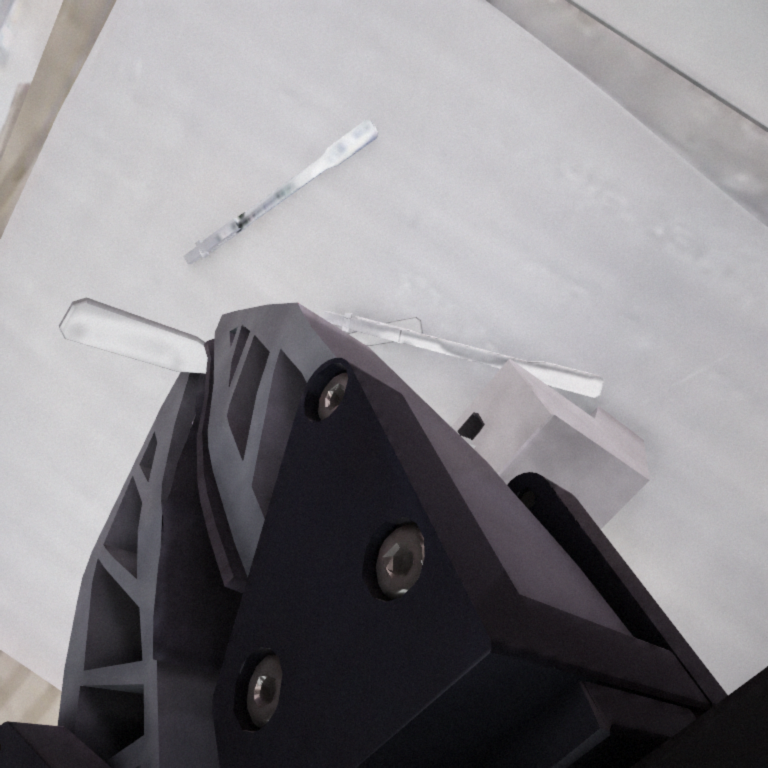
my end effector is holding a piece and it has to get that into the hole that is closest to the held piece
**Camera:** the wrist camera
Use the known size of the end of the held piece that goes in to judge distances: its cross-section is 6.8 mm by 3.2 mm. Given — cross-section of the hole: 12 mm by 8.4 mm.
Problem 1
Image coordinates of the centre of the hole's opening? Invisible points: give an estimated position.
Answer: [465, 434]
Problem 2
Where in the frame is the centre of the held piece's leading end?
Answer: [468, 447]
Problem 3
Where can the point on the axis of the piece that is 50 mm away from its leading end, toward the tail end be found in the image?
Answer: [327, 402]
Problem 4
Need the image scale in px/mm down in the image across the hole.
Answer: 3.6
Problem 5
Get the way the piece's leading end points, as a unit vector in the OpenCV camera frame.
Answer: [0.68, 0.26, 0.69]
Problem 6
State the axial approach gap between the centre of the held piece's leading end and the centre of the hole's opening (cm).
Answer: 0.29 cm
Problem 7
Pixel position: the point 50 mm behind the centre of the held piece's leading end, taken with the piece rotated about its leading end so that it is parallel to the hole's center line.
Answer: [310, 349]
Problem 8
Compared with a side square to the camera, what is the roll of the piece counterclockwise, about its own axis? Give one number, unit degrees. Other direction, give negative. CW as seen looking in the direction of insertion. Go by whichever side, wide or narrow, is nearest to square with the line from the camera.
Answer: -30
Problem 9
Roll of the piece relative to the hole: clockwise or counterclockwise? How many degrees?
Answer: Clockwise, 2 degrees
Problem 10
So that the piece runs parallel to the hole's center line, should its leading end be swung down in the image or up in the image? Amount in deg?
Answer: Down, 9 degrees
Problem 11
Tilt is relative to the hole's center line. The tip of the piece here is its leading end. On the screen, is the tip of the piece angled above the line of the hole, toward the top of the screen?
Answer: Yes
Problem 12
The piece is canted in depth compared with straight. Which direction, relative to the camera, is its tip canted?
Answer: Away from the camera
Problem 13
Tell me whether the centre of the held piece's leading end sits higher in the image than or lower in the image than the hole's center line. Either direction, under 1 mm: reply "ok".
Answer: Lower
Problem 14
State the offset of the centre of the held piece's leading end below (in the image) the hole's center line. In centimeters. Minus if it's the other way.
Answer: 0.25
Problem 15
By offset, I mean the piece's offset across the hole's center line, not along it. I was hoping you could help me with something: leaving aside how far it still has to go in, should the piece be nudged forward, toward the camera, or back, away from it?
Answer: back
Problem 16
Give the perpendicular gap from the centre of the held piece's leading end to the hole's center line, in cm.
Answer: 1.02 cm
